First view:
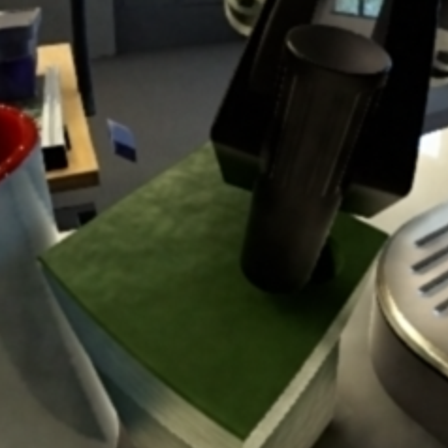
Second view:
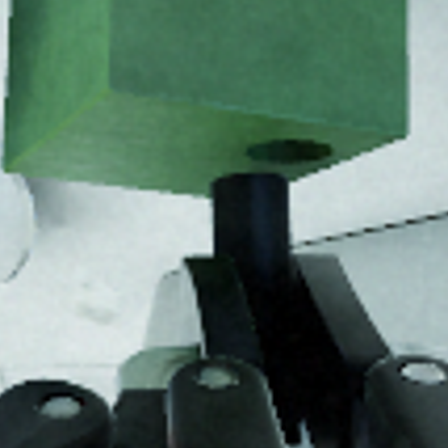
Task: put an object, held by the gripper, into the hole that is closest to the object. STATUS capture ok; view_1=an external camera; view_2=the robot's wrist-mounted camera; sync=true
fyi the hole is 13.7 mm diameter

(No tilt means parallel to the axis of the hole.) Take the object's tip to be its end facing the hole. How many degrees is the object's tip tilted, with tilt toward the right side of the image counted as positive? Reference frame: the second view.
-3°

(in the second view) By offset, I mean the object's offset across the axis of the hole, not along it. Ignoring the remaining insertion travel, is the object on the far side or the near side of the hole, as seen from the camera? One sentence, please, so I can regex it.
It is on the far side.

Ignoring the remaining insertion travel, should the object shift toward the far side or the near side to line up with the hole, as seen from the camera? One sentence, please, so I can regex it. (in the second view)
It should shift toward the near side.

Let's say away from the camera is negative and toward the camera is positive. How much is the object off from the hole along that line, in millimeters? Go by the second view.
-5 mm

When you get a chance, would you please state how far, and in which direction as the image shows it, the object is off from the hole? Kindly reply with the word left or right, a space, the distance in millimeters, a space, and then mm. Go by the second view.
left 6 mm

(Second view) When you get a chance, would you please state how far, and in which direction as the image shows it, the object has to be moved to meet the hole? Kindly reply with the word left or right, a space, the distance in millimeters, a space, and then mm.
right 6 mm

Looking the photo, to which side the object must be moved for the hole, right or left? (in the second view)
Right
